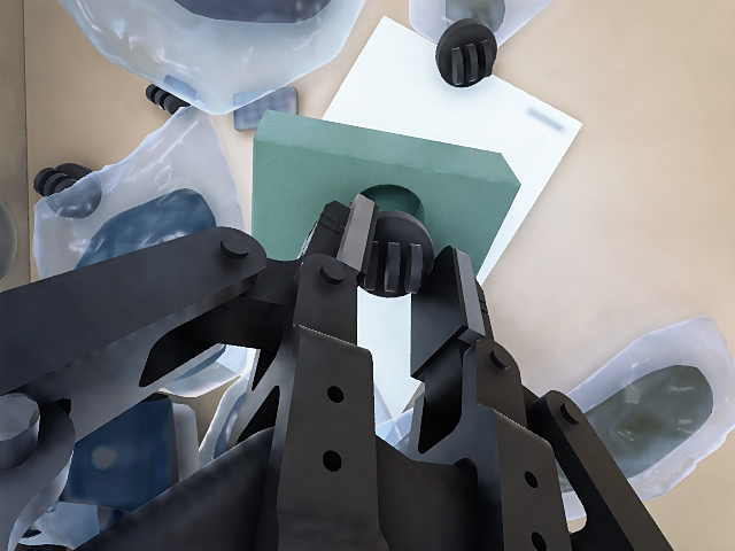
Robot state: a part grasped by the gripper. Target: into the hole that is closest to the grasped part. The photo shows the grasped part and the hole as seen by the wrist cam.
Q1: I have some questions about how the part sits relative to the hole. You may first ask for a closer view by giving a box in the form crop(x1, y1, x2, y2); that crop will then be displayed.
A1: crop(290, 130, 480, 320)
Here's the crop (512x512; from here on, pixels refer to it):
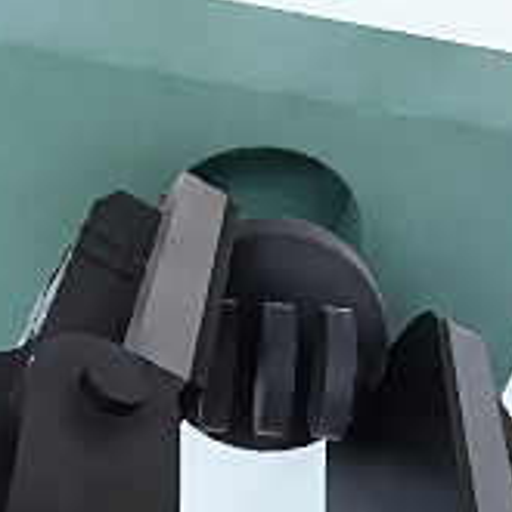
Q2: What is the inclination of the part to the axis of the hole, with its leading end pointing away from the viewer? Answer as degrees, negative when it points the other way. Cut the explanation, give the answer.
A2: 15
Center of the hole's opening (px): [256, 242]
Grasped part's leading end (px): [266, 322]
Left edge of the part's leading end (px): [155, 336]
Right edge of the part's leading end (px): [379, 308]
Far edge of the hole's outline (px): [266, 327]
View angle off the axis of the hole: 33 degrees
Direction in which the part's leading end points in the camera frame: [-0.01, -0.43, 0.90]
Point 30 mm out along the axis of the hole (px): [274, 395]
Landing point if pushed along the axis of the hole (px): [258, 253]
